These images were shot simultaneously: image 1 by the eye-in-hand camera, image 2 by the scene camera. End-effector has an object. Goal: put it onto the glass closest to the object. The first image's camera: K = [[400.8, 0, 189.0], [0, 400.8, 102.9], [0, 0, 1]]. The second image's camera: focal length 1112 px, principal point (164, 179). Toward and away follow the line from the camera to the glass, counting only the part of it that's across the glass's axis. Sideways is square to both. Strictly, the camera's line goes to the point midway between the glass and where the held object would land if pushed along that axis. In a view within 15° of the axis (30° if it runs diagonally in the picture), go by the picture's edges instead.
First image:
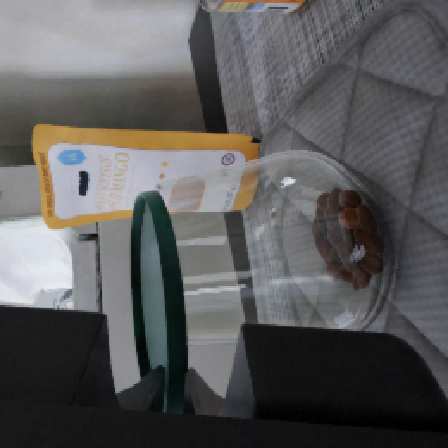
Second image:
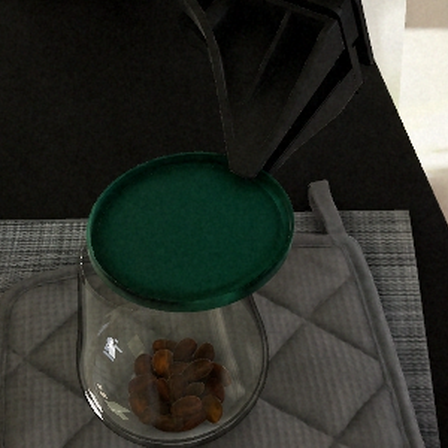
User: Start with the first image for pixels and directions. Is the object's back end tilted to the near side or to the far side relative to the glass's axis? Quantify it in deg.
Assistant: near side, 1°

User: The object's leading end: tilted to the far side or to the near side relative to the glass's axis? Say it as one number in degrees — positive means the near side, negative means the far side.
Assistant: -1

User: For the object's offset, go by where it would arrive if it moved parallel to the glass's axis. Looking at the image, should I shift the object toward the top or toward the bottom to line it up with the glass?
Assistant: Shift it toward the top of the image.

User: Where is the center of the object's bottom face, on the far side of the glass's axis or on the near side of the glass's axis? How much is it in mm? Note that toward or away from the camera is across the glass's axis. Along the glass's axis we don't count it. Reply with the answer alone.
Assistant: near side, 6.0 mm

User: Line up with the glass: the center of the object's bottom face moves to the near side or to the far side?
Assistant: far side

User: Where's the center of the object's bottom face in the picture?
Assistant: (159, 296)

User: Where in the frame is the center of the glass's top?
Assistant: (162, 259)

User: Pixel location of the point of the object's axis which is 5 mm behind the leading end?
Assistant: (147, 298)

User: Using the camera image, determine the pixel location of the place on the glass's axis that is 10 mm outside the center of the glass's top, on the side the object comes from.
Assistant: (140, 262)

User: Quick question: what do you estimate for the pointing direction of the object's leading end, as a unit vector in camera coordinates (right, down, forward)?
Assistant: [0.96, -0.01, 0.27]

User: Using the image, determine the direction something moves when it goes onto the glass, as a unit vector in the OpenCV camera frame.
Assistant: [0.96, -0.03, 0.27]

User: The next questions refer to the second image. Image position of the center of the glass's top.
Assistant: (156, 251)

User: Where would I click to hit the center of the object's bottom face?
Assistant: (189, 232)

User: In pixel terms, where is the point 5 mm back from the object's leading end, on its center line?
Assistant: (188, 223)

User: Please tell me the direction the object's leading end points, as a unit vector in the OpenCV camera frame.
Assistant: [0.11, 0.73, 0.67]

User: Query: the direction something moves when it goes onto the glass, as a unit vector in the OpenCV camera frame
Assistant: [0.09, 0.72, 0.69]

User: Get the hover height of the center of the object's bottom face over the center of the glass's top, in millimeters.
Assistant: 4.0 mm

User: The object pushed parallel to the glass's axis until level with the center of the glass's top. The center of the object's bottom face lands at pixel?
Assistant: (190, 238)

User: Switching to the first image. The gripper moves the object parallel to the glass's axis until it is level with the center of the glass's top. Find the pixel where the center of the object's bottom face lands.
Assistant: (168, 295)

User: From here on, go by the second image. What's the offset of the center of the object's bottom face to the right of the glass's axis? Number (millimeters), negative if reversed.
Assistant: 15.1

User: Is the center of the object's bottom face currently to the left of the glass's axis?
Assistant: no
